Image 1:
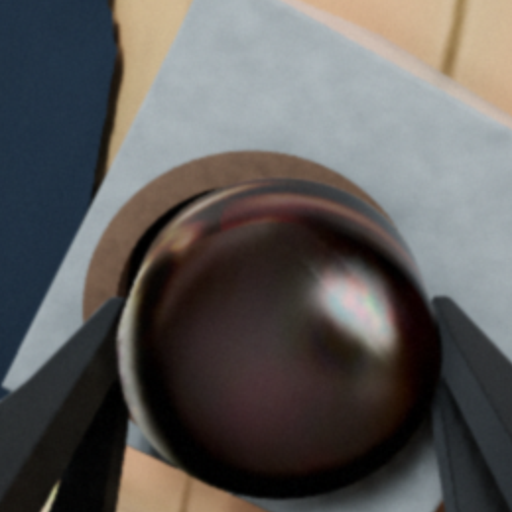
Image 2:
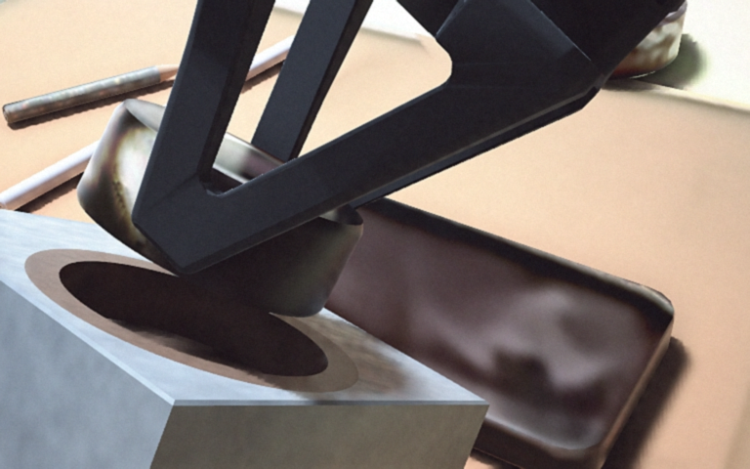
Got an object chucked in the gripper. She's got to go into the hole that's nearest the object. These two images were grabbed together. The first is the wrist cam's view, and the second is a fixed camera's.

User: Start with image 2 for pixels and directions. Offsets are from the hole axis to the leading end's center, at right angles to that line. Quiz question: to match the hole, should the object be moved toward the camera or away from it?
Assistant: Toward it
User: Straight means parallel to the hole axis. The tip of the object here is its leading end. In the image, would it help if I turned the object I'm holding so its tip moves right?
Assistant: Yes
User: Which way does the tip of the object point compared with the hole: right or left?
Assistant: Left
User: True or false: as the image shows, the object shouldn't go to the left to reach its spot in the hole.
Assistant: True
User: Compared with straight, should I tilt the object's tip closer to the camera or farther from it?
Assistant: Closer to the camera.
